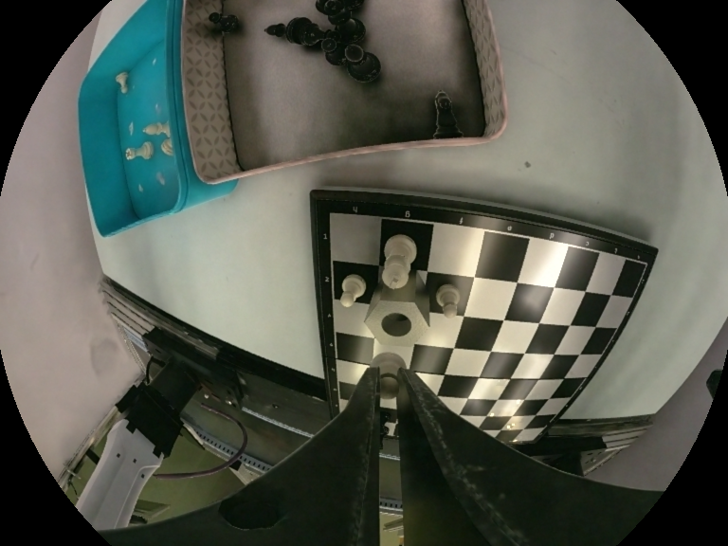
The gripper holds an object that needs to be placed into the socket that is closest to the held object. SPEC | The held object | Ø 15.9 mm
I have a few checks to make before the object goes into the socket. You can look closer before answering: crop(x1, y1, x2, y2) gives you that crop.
crop(250, 250, 470, 470)
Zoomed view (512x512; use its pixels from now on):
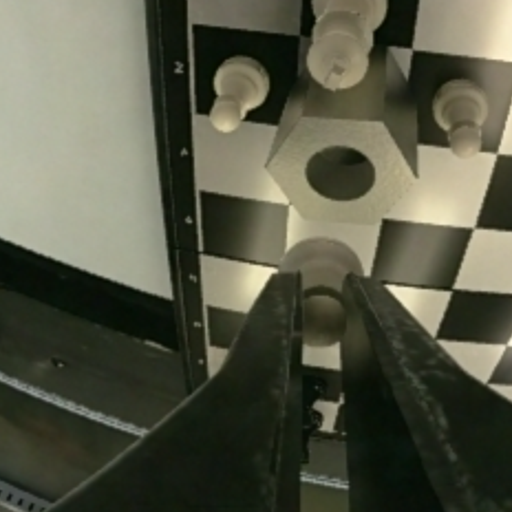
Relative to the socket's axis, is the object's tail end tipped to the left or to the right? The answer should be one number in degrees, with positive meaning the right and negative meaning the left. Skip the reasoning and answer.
4
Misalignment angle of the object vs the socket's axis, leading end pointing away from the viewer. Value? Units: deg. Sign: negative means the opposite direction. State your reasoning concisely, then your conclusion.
If it were straight, the object would be seen about 49° from end-on
It's seen about 21° from end-on
Its tail end leans 49 - 21 = 28° toward the viewer, so its leading end points away from the viewer
Answer: 28
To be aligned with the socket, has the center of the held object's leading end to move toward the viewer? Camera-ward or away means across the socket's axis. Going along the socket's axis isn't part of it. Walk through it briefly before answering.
Leading end at (320,275), socket at (340,174)
Gap along the axis ≈ 36.6 mm
Pushed straight in, it lands at (341,158)
Its miss has a component of 16.1 px toward the viewer
Scale that way ≈ 3.35 px/mm
Offset = 16.1 / 3.35 = 4.8 mm
Answer: No
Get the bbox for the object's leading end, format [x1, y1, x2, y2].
[277, 235, 363, 313]
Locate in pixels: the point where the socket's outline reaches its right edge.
(375,180)
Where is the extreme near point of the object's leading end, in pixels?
(326,235)
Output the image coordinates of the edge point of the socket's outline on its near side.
(345,146)
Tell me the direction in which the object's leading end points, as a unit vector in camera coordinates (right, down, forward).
[0.09, 0.00, 1.00]
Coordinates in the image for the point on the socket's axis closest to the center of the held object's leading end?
(319,292)
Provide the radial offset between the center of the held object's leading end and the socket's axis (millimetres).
4.8
